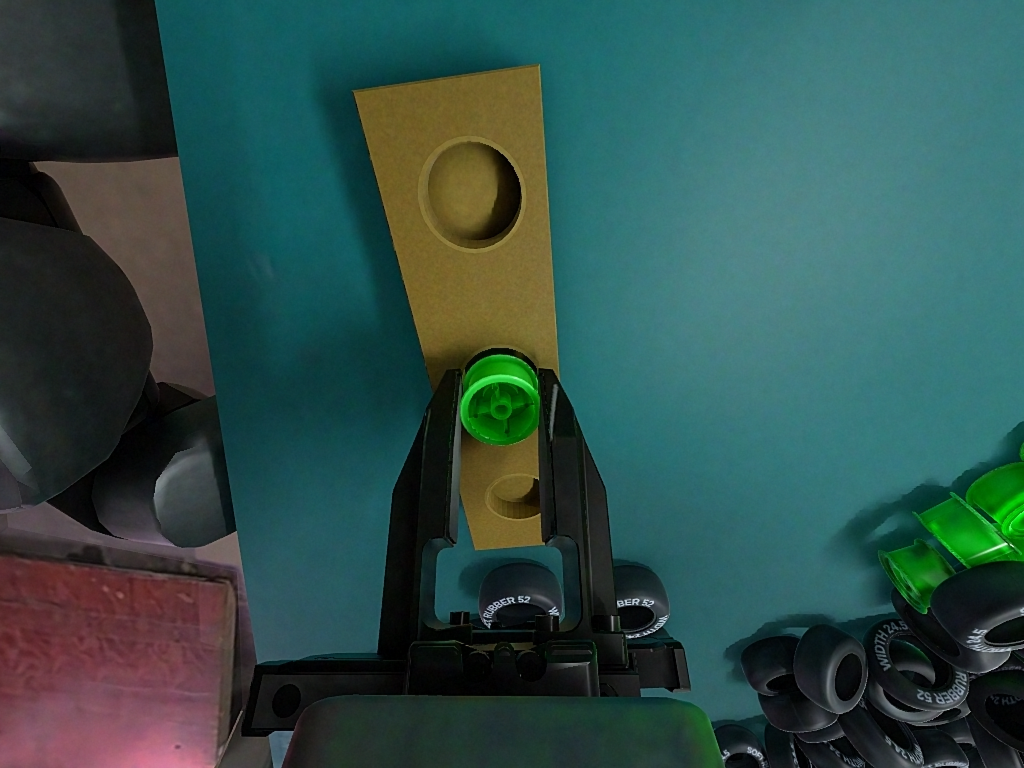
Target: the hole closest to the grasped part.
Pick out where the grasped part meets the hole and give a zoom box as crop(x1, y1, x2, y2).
crop(430, 290, 600, 460)
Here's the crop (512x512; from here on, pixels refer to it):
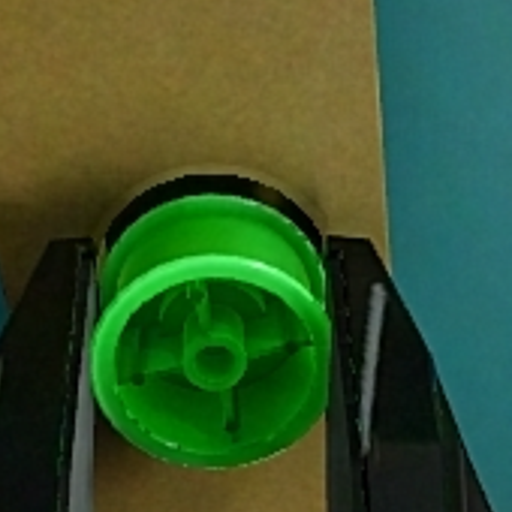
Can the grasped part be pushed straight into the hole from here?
No. Tilt the grasped part's back end 5.2 degrees to the far side, pivoting on its leading end. Move the grasped part 2 mm to the near side. Then push it straight in.
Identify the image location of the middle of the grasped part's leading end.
(213, 296)
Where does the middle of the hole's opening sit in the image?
(213, 276)
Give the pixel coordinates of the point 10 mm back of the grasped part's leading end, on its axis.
(214, 339)
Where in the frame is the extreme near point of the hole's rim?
(215, 173)
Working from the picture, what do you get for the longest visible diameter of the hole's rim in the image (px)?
233
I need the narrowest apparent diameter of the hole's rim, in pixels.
194
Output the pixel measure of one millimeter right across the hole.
8.6
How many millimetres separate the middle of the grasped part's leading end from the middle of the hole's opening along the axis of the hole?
1 mm
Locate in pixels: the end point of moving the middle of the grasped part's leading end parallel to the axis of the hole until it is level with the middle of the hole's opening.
(213, 289)
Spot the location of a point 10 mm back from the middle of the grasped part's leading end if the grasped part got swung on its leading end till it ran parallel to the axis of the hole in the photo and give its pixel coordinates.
(212, 346)
